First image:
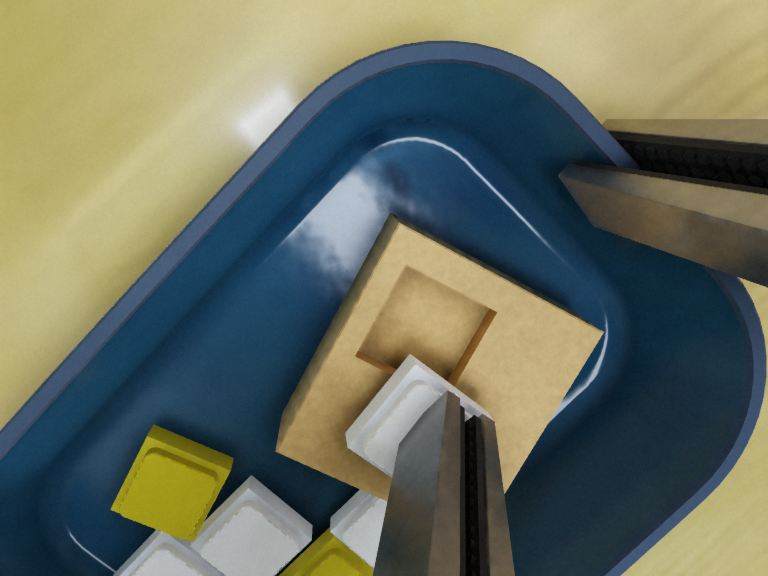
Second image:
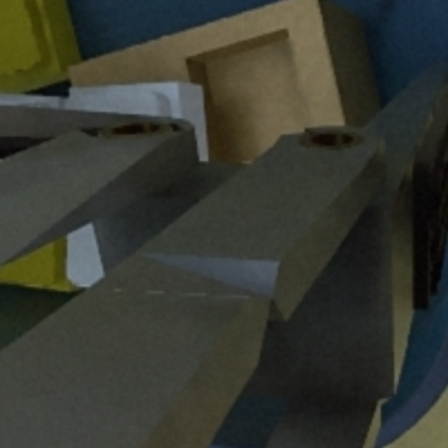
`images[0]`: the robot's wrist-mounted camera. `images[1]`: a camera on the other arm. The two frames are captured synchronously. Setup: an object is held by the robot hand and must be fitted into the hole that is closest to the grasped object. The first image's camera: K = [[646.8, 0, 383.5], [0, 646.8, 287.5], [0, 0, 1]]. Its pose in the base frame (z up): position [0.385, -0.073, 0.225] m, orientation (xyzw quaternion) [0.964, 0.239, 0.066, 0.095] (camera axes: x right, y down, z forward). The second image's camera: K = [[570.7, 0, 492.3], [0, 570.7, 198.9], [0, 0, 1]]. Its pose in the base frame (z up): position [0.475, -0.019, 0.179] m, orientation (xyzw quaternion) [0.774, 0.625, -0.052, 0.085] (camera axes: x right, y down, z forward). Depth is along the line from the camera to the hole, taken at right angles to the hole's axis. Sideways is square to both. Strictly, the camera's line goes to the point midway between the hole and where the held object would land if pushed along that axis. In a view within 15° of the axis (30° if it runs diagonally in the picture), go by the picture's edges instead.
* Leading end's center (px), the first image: (416, 421)
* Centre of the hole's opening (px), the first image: (426, 334)
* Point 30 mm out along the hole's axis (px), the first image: (442, 366)
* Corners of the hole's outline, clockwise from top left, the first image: (405, 264), (497, 312), (445, 400), (354, 356)
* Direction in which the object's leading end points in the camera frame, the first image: [-0.12, -0.21, 0.97]
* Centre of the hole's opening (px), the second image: (248, 100)
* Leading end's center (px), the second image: (155, 146)
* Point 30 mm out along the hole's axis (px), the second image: (168, 87)
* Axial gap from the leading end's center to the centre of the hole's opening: 10.4 mm
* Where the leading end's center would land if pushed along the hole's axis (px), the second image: (183, 147)
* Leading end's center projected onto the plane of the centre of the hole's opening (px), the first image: (412, 408)
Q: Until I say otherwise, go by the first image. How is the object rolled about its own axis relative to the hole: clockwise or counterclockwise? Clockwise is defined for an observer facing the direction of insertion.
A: Clockwise
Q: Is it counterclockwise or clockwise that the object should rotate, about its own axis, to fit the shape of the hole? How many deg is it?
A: Counterclockwise, 10°
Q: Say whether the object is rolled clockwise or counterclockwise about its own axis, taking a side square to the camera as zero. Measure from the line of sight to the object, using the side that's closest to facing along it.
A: Counterclockwise
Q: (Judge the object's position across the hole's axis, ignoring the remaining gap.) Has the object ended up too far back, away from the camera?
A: Yes
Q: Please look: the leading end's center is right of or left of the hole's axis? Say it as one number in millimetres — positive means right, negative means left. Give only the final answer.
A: -12.6
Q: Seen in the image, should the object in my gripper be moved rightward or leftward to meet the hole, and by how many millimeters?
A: Rightward, 12.6 mm
